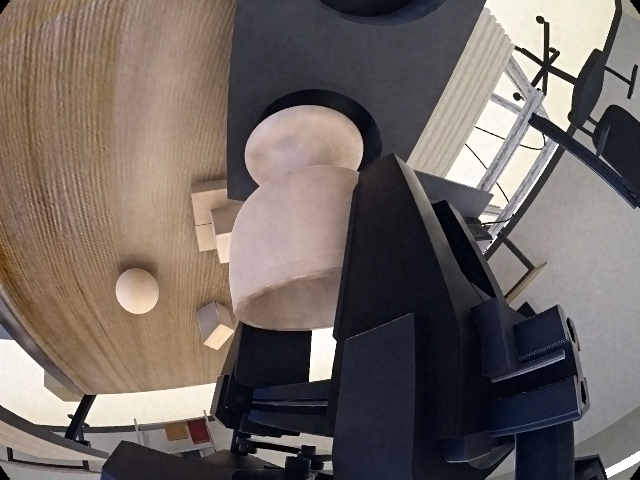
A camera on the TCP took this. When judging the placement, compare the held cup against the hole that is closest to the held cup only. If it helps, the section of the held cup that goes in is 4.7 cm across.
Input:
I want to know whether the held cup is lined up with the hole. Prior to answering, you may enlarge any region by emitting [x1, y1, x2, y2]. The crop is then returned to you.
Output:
[90, 0, 460, 370]
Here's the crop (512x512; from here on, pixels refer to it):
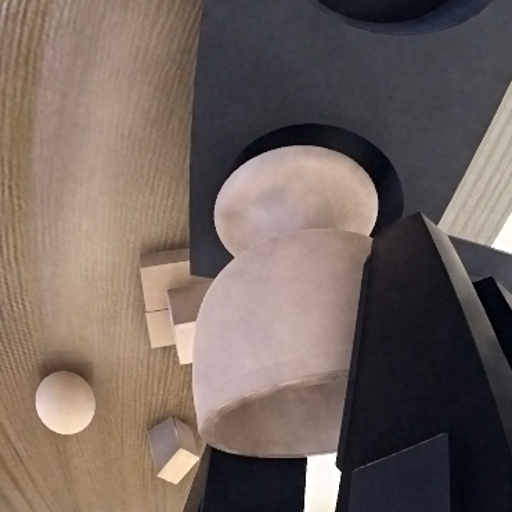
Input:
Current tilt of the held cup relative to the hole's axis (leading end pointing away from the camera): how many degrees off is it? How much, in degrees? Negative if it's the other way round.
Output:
-6
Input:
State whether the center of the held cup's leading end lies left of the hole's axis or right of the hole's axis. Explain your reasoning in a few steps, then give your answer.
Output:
Leading end at [296, 212], hole at [312, 208]
Gap along the axis ≈ 8.5 mm
Pushed straight in, it lands at [299, 196]
Its miss has a component of 14.7 px left
Scale that way ≈ 3.52 px/mm
Offset = 14.7 / 3.52 = 4.2 mm
Answer: left
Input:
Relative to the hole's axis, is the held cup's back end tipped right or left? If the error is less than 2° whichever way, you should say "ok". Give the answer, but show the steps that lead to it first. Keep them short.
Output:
Leading end at [296, 212]
50 mm back along its center line: [325, 391]
If it were straight, that would be at [274, 378]
The difference has a component of 53.2 px right
At about 5.54 px/mm, that's 53.2 / 5.54 = 9.6 mm
Its back end leans asin(9.6 / 50) = 11° that way, so its leading end points left
Answer: right
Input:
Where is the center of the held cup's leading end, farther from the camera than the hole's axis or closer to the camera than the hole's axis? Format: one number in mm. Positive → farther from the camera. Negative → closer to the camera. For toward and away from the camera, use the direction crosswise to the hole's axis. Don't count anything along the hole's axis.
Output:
-3.6
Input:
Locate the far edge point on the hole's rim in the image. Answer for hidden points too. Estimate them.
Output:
[303, 273]
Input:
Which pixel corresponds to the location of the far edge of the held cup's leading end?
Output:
[290, 266]
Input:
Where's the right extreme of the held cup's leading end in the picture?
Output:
[374, 213]
